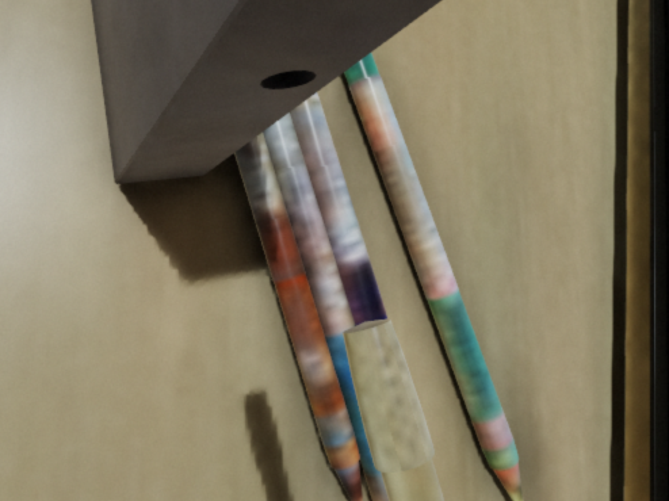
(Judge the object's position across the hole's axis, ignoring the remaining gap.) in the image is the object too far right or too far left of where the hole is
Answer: too far right

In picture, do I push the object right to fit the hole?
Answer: No

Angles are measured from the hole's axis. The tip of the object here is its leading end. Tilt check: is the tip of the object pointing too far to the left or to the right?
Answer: left

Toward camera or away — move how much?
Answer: 6.2 mm away from the camera.

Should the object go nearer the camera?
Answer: No

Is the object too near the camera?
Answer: Yes
